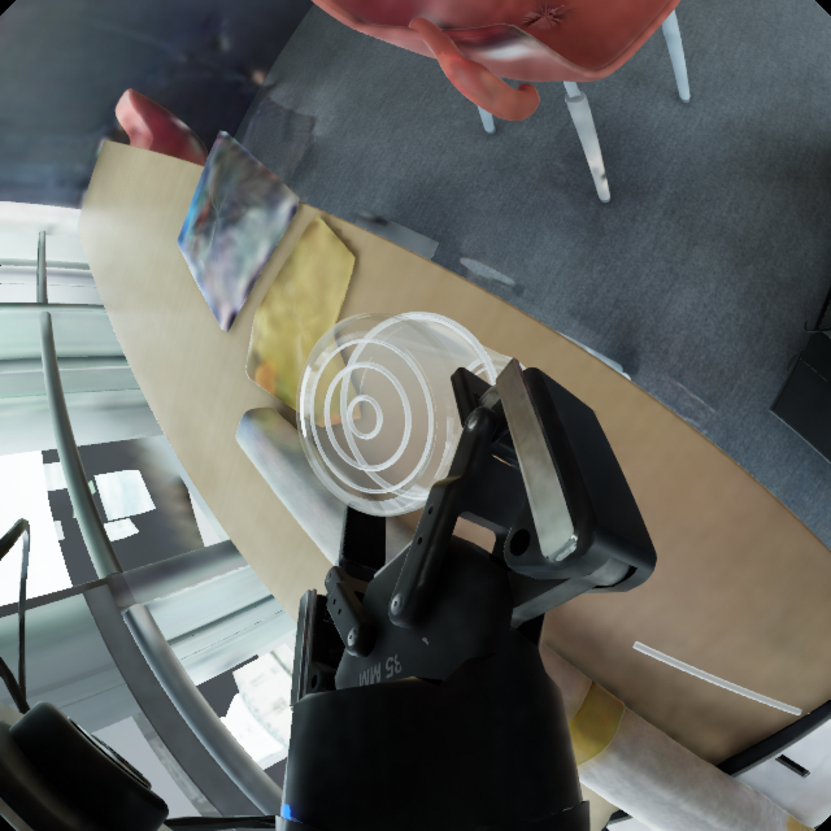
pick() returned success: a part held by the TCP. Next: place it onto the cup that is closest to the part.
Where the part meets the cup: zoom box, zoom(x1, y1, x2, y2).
zoom(280, 250, 610, 580)
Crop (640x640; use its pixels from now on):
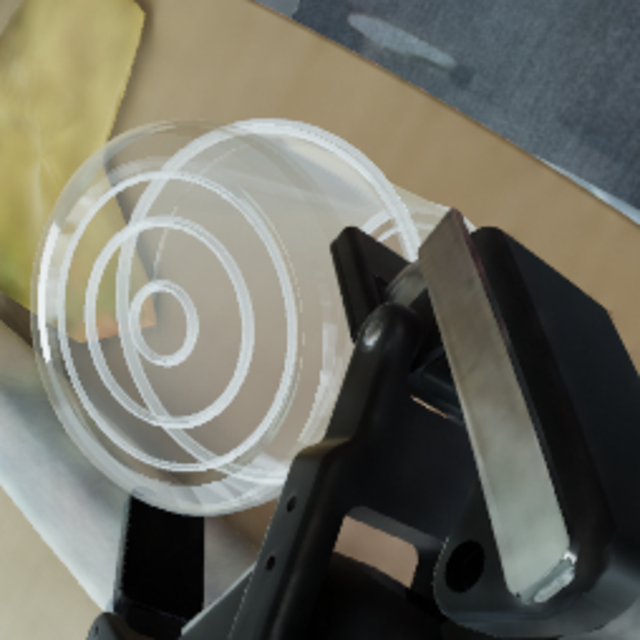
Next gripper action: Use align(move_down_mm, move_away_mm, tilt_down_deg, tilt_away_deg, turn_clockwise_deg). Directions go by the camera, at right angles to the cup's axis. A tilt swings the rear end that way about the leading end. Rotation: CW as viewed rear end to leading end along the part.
align(-1.8, -11.0, -2, 0, 0)
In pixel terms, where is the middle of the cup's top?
(250, 304)
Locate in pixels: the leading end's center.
(183, 319)
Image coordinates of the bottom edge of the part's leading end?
(212, 511)
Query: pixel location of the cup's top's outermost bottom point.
(272, 486)
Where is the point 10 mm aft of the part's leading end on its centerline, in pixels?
(157, 324)
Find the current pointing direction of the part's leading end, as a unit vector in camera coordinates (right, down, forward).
[0.53, -0.11, 0.84]
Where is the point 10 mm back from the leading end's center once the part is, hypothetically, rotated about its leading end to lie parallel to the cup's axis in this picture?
(157, 322)
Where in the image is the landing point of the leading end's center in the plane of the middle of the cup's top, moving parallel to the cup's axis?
(215, 315)
